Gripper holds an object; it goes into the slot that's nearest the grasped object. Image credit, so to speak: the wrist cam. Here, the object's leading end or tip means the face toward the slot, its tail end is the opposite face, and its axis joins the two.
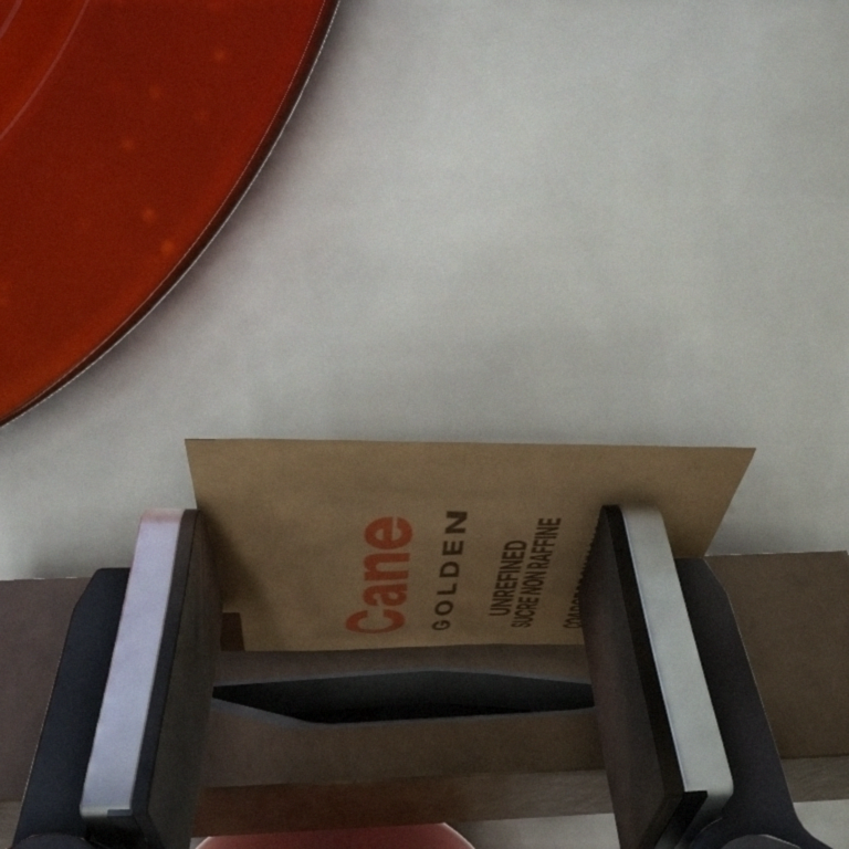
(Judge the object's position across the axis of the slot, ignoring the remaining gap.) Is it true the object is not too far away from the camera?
No

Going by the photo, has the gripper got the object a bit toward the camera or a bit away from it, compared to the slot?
A bit away from the camera, 2 mm.

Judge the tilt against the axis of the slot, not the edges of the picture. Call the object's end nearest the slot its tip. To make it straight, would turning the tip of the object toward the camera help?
No
